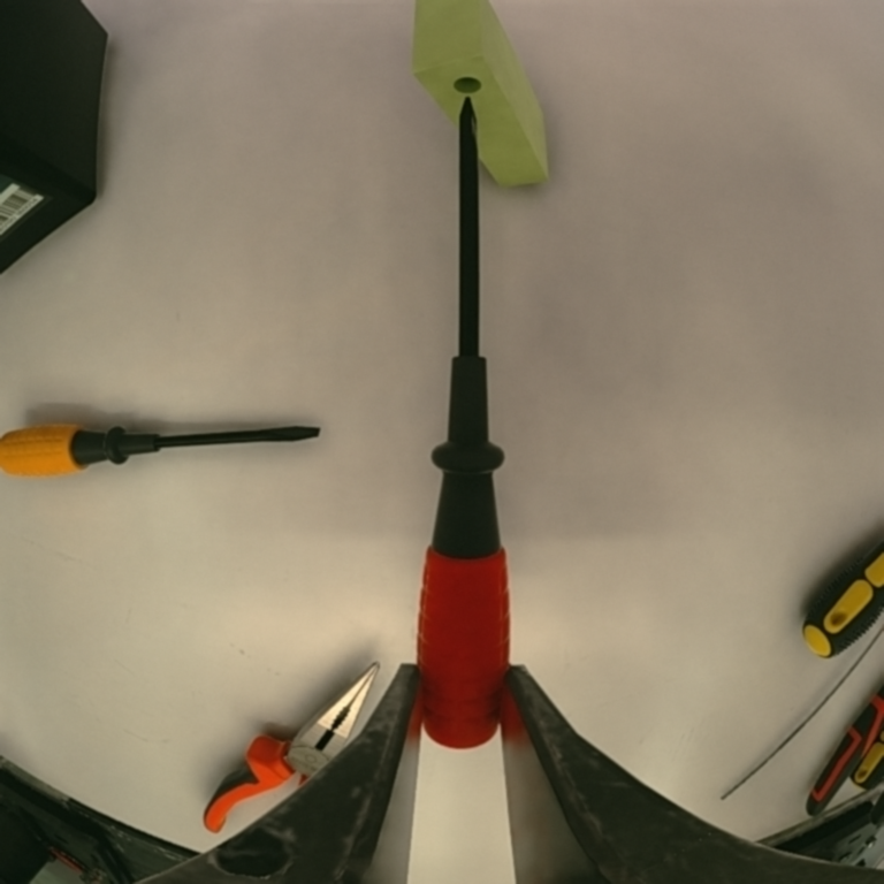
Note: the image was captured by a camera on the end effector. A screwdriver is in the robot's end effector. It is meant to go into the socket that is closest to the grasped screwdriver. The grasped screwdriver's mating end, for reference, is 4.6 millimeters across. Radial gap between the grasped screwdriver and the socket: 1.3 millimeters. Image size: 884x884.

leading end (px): (467, 97)
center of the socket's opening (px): (467, 85)
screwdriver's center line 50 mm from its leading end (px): (469, 285)
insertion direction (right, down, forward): [0.01, -1.00, -0.07]
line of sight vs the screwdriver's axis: 54°
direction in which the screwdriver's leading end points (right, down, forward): [0.01, -0.99, -0.12]
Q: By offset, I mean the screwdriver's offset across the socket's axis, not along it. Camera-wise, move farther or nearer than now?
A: Farther
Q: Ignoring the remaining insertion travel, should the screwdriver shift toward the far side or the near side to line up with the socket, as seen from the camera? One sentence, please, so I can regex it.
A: It should shift toward the far side.
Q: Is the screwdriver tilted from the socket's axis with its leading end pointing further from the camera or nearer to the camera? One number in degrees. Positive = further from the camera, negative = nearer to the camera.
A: -3
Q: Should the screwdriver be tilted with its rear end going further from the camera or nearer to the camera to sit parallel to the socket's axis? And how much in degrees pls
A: nearer, 3°
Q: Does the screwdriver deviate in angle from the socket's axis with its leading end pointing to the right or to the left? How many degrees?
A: 0°
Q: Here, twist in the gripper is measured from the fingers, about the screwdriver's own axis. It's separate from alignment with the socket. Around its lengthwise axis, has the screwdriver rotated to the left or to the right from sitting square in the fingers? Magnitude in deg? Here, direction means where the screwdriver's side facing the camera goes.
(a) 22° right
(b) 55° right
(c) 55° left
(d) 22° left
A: d
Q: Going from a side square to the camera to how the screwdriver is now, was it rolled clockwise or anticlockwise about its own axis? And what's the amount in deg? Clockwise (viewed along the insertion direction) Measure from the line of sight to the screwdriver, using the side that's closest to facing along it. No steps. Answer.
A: anticlockwise, 20°
